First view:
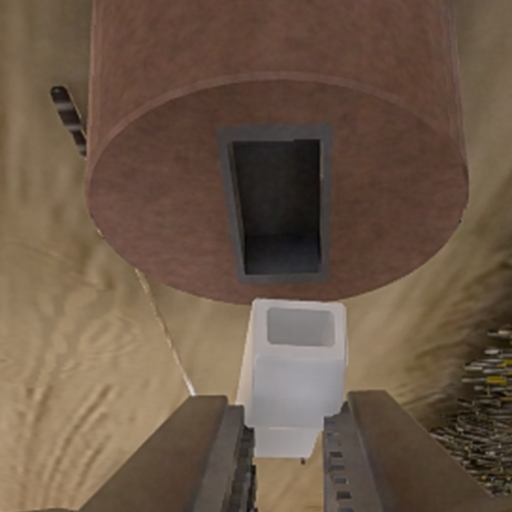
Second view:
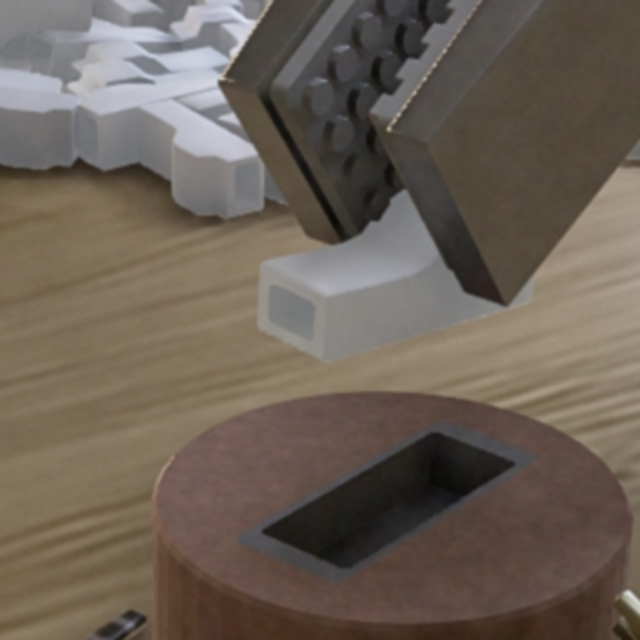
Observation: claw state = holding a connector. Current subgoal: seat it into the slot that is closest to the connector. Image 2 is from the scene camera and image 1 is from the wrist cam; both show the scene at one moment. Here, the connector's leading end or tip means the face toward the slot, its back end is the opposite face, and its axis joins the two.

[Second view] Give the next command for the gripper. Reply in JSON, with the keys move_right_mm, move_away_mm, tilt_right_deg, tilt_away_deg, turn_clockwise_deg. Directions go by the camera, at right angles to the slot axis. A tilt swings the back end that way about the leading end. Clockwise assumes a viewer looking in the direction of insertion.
{"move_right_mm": 0.2, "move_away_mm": 0.4, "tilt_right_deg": -2, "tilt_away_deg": -3, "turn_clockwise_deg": -9}
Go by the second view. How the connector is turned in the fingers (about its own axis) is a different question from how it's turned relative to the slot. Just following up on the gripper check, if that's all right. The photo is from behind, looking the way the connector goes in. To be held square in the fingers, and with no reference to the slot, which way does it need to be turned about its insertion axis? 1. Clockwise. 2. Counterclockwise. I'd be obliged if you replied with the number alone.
2
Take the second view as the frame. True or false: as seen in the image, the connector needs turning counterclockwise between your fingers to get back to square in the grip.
True
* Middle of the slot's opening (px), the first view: (279, 215)
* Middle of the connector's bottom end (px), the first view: (284, 361)
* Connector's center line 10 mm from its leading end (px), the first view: (286, 438)
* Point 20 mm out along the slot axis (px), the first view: (283, 363)
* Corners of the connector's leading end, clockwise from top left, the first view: (252, 296), (346, 301), (308, 412), (234, 409)
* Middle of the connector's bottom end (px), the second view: (397, 316)
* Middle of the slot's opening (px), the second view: (392, 496)
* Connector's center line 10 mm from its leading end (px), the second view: (405, 215)
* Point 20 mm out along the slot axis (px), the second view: (400, 309)
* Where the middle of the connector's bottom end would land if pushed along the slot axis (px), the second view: (390, 498)
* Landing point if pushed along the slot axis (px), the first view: (280, 217)
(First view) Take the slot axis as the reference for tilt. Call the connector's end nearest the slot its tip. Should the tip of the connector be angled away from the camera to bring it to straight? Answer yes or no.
no
